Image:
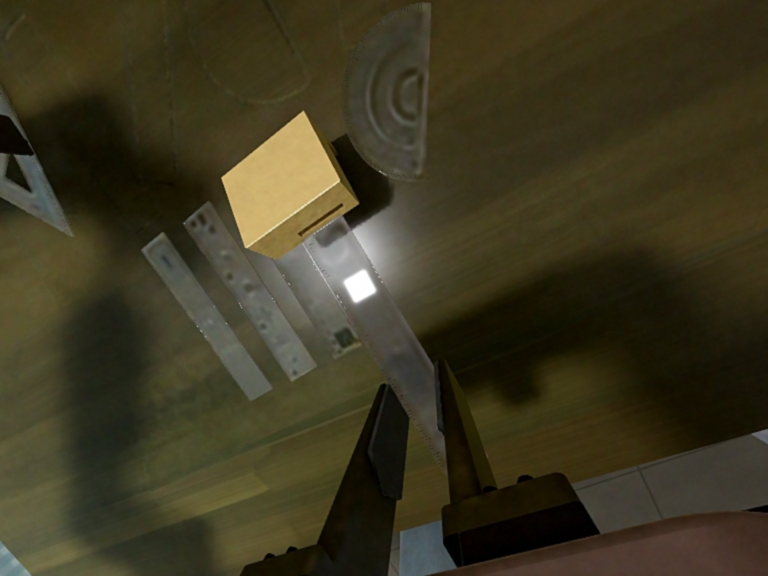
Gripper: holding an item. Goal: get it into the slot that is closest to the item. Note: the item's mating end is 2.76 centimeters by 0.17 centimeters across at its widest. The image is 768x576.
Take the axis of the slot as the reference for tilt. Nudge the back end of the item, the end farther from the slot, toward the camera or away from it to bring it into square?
Toward the camera

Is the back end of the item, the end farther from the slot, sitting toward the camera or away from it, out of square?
Away from it

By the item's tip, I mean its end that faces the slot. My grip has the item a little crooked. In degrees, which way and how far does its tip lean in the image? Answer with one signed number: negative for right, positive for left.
6°

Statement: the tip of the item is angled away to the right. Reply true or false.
false

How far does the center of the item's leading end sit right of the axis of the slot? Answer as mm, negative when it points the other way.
-2

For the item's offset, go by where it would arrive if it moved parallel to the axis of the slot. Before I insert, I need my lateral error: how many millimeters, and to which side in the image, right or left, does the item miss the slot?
2 mm, left

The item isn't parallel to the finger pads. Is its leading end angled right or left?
left

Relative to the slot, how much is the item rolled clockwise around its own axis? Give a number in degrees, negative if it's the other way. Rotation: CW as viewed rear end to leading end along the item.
0

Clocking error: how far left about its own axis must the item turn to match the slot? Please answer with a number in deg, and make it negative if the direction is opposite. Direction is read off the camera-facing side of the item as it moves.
0

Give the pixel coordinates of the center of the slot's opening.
(321, 220)

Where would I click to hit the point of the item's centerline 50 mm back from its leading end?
(367, 304)

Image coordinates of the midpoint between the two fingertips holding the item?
(421, 390)

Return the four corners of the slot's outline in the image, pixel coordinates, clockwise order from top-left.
(296, 234), (341, 202), (345, 207), (302, 237)

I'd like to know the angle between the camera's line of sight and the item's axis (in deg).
74°

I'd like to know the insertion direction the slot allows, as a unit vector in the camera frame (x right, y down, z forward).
[-0.43, -0.85, 0.29]

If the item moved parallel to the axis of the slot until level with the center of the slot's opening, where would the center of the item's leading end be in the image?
(318, 222)

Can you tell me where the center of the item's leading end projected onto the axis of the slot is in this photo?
(323, 225)

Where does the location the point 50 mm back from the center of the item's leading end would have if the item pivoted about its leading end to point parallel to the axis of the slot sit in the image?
(357, 306)

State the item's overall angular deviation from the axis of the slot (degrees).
20°
